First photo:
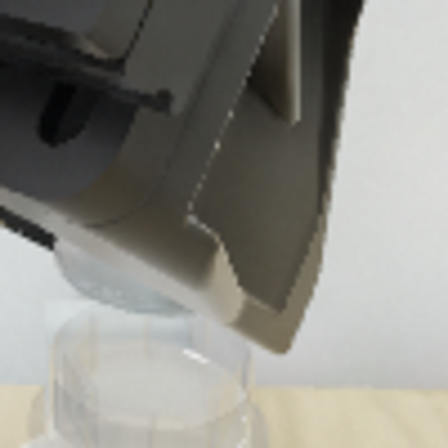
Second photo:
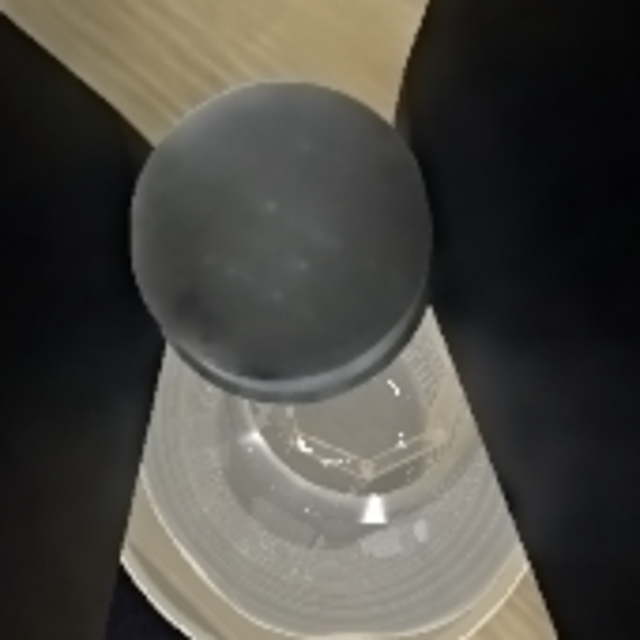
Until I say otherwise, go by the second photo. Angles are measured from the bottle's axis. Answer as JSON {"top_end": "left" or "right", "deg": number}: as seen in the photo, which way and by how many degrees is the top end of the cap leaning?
{"top_end": "left", "deg": 4.0}

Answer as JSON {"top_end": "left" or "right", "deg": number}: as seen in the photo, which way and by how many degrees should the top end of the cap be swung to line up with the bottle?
{"top_end": "right", "deg": 4.0}

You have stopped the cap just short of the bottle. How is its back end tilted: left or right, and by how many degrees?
Left, 4.0°

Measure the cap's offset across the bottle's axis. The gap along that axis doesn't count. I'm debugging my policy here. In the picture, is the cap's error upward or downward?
Upward

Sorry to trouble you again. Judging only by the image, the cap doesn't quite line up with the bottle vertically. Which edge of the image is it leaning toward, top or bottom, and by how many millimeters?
Top, 10 mm

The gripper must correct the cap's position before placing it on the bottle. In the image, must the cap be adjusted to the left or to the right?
To the right

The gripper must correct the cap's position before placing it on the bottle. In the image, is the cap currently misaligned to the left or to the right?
To the left
